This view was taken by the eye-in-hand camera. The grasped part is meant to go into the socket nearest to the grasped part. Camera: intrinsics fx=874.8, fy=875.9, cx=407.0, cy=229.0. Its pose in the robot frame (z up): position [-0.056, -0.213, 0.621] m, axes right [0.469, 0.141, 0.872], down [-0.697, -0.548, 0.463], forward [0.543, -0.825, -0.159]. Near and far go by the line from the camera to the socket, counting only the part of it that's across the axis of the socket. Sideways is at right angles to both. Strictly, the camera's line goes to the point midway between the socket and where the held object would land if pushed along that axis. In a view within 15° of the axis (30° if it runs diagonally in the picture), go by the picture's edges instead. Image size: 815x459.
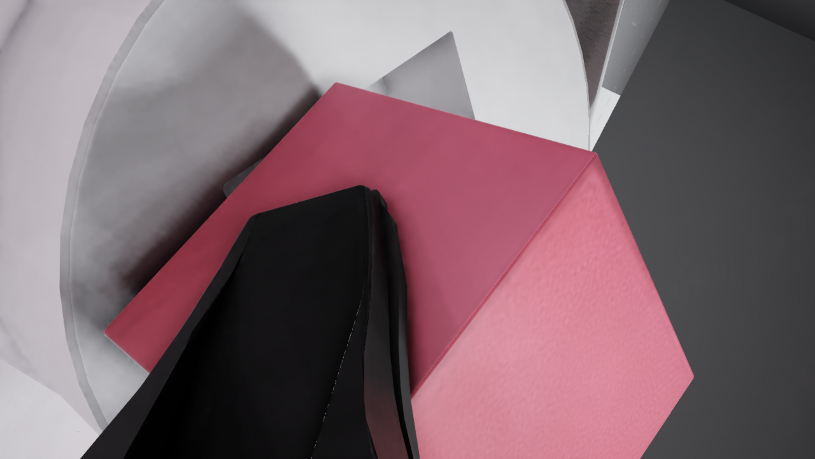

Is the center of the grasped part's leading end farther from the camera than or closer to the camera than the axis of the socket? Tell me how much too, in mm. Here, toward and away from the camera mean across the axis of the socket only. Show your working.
Leading end at (311, 296), socket at (389, 224)
Gap along the axis ≈ 7.3 mm
Pushed straight in, it lands at (290, 284)
Its miss has a component of 63.6 px closer to the camera
Scale that way ≈ 3.53 px/mm
Offset = 63.6 / 3.53 = 18.0 mm
Answer: 18.0 mm closer

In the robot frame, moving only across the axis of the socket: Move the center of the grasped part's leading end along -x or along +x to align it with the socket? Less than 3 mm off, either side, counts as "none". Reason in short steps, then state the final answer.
Move down in the image ≈ -20.2 mm, along [-0.86, -0.51, 0.06]
Move farther from the camera ≈ 18.0 mm, along [0.45, -0.69, 0.58]
x: -20.2 × -0.86 + 18.0 × 0.45 = 25.5 mm
Answer: +x

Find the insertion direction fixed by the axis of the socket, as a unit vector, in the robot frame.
[0.25, -0.52, -0.82]

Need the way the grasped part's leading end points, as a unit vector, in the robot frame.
[0.26, -0.53, -0.81]

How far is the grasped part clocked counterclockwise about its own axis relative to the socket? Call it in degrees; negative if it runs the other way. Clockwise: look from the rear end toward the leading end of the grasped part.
14

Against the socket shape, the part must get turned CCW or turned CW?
CW

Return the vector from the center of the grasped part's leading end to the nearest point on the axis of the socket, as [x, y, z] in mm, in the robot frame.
[25.4, -2.1, 9.2]

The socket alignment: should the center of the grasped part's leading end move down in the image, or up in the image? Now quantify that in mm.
20.2 mm up

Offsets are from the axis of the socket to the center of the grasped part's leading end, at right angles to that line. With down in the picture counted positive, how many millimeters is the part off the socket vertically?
20.2 mm

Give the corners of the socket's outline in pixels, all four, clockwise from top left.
(221, 186), (451, 29), (510, 251), (328, 412)

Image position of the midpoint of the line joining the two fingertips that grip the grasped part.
(434, 322)

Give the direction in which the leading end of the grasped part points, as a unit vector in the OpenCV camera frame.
[-0.66, -0.27, 0.71]

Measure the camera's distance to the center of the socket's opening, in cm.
19.0 cm

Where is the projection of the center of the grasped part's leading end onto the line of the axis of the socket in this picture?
(411, 233)
